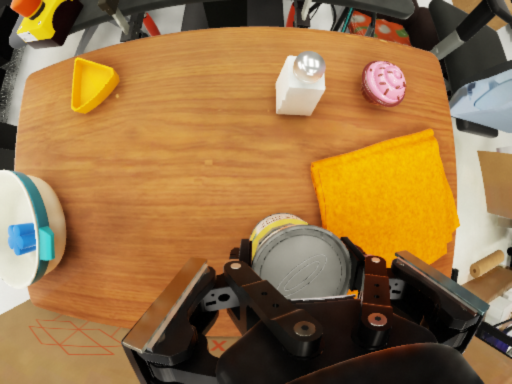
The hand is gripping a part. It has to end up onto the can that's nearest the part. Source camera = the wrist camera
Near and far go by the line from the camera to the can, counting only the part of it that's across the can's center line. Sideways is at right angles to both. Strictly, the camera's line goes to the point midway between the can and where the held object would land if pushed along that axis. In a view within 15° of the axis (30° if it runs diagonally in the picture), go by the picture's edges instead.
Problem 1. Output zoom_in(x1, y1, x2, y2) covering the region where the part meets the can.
zoom_in(220, 200, 370, 350)
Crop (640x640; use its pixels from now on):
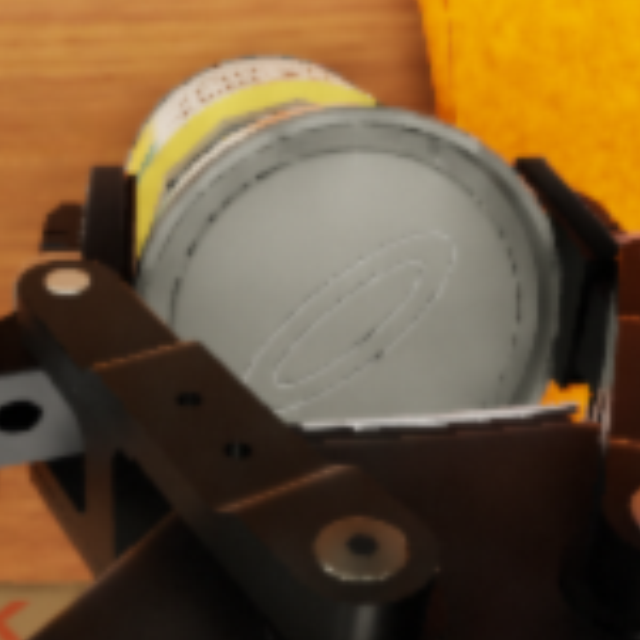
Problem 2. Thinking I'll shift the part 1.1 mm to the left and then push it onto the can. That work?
No. Tilt the part's tail end 4° further from the camera, pivoting on its leading end. Then make that move, and slide it straight on.
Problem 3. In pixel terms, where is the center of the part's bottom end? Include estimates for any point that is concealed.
(337, 306)
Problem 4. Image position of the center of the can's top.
(301, 258)
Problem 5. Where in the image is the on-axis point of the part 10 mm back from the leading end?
(349, 324)
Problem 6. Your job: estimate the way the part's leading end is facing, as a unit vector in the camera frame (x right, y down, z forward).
[-0.01, 0.05, 1.00]
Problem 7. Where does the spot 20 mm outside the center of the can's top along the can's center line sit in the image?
(321, 292)
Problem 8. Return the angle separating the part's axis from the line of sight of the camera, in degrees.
19
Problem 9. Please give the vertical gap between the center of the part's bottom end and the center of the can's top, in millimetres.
30.1
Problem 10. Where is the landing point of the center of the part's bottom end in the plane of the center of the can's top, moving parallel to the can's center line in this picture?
(304, 252)
